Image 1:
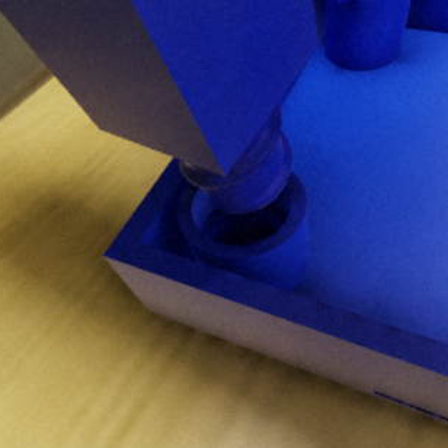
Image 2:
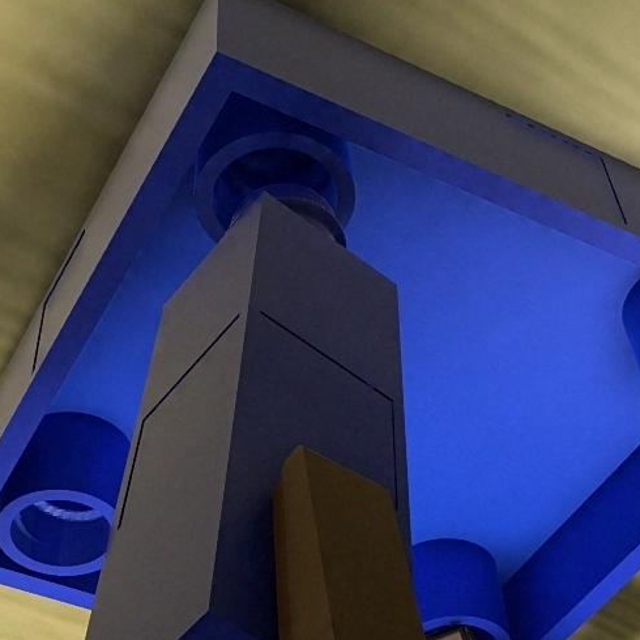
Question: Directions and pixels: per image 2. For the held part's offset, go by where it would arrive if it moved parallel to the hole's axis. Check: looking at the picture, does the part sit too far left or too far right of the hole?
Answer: Too far right
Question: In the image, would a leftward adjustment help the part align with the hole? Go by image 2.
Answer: Yes
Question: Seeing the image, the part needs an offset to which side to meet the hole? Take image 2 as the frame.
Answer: The left
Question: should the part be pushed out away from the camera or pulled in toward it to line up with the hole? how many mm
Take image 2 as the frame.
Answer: pulled in toward the camera, 2.4 mm
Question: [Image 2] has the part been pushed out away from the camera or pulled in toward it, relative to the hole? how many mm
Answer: pushed out away from the camera, 2.4 mm
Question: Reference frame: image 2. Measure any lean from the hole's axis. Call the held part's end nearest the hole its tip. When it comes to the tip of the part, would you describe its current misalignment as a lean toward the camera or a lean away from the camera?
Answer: Away
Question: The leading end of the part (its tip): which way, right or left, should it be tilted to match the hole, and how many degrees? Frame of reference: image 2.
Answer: Left, 4°
